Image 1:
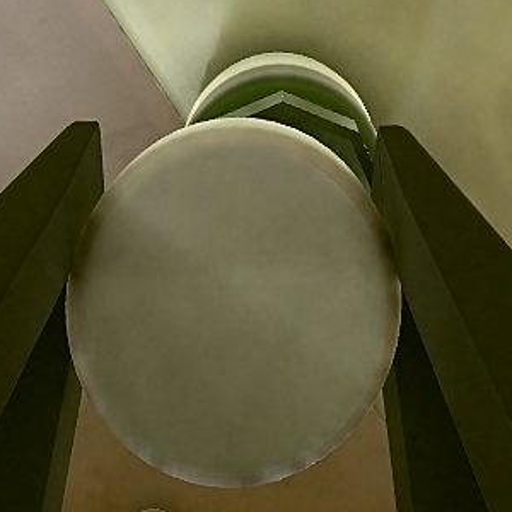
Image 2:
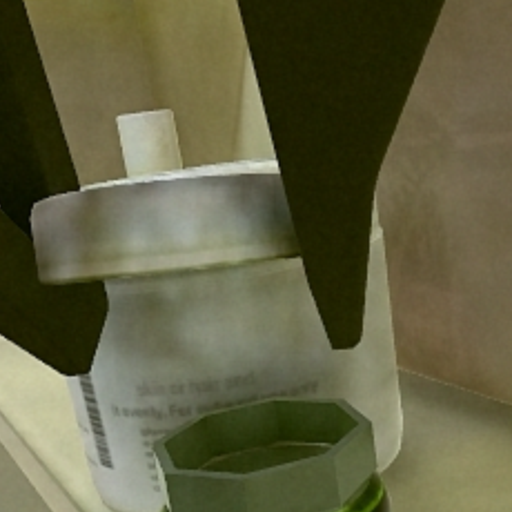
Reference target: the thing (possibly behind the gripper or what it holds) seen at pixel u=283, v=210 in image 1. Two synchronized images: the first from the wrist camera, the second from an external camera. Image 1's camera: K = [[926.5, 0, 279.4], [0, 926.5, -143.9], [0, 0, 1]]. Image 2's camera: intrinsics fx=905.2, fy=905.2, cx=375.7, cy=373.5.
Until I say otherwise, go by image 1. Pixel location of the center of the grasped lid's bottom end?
x=236, y=279

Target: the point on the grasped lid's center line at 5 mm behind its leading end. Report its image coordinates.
x=235, y=292

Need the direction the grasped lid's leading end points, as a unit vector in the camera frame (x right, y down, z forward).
[-0.02, 0.19, 0.98]

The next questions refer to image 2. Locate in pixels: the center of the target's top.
x=260, y=433

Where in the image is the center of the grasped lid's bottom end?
x=187, y=269

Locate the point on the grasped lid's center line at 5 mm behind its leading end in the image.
x=181, y=226

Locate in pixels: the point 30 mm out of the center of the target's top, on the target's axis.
x=220, y=187

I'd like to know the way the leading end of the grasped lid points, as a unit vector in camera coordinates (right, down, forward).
[0.11, 0.98, 0.14]

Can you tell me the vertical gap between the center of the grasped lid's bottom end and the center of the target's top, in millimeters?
21.1 mm

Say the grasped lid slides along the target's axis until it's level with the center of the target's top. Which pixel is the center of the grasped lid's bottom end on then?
x=217, y=436

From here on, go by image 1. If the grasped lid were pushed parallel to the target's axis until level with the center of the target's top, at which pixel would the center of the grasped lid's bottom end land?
x=239, y=208

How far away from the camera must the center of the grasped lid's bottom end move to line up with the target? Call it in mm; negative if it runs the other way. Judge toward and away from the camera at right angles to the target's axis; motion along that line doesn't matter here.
0.4

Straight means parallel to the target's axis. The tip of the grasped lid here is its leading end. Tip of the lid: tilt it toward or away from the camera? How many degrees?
Toward, 9.3°

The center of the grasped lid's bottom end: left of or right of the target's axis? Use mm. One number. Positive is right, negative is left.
-5.5

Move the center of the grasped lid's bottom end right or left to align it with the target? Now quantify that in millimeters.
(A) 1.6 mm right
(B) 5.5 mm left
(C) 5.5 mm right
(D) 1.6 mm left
C
